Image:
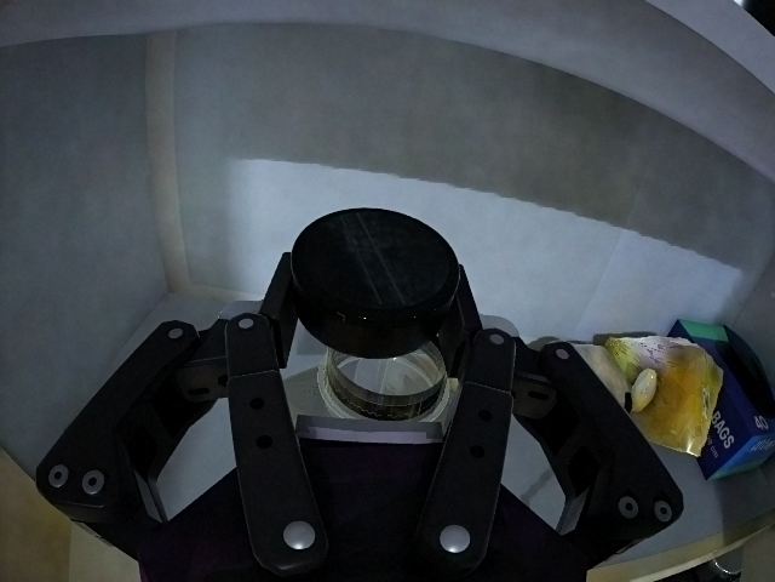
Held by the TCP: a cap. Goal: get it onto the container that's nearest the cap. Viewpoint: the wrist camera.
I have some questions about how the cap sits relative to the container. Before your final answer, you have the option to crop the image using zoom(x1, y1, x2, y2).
zoom(200, 200, 540, 540)
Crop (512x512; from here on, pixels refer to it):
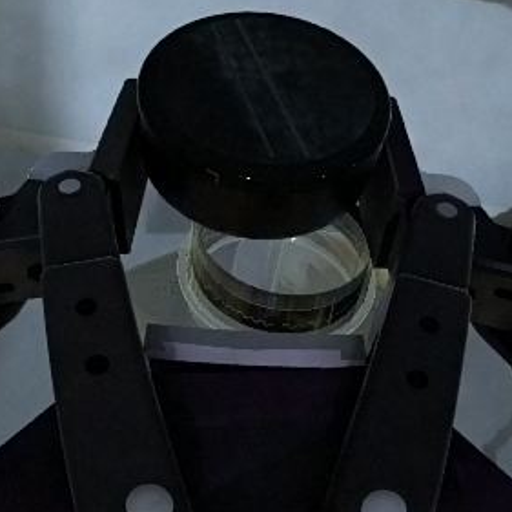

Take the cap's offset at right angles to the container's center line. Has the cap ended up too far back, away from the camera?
Yes

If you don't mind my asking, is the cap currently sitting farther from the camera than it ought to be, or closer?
farther

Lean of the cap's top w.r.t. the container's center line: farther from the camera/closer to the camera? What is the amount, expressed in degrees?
11° closer

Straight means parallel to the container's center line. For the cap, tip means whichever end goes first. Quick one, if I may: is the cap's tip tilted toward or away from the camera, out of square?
Away
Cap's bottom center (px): (257, 143)
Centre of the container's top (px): (287, 225)
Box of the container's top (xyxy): [192, 167, 379, 300]
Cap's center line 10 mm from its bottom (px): (262, 112)
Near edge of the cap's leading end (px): (236, 239)
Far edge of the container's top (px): (294, 169)
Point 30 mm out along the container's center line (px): (307, 129)
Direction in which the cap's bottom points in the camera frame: [-0.14, 0.69, 0.71]

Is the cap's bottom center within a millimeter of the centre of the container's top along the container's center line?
No
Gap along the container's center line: 22.7 mm
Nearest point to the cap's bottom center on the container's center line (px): (301, 155)
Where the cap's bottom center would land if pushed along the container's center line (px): (247, 214)
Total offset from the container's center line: 10.8 mm
